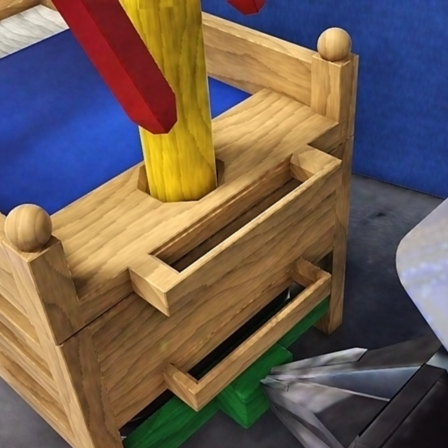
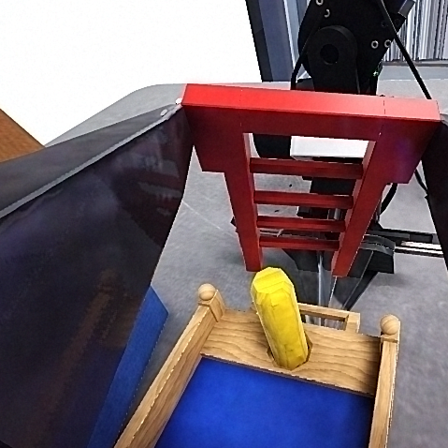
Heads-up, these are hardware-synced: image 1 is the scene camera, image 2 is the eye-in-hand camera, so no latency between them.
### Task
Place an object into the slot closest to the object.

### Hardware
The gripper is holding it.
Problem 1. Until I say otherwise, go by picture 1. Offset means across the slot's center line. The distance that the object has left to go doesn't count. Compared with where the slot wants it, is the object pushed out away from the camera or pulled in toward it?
Pulled in

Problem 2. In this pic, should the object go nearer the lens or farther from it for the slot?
Farther

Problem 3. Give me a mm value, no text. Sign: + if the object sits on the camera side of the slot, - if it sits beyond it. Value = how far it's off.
1.1

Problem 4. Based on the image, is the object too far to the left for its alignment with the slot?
Yes

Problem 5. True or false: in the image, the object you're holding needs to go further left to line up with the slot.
False

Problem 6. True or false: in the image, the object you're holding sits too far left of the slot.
True

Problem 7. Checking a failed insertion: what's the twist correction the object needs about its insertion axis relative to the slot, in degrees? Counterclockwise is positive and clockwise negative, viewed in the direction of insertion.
-13.9°

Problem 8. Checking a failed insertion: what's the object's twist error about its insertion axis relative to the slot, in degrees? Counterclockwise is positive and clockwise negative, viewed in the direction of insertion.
13.9°

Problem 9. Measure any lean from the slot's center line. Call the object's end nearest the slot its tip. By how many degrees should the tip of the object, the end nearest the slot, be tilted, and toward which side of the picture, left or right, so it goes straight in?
22.1° to the left

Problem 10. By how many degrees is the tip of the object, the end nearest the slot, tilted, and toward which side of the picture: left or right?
22.1° to the right
